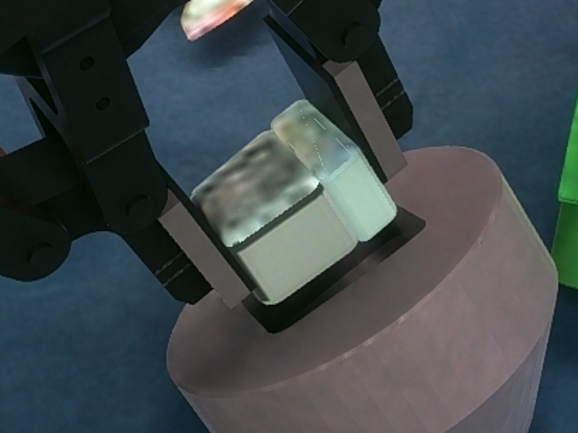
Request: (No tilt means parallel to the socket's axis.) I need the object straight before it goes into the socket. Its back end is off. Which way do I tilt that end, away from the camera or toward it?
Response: Away from the camera.
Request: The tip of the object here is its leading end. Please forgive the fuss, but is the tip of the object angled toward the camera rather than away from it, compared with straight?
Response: No
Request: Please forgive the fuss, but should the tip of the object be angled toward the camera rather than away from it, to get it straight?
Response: Yes
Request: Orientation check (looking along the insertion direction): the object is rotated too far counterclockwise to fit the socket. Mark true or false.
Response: False
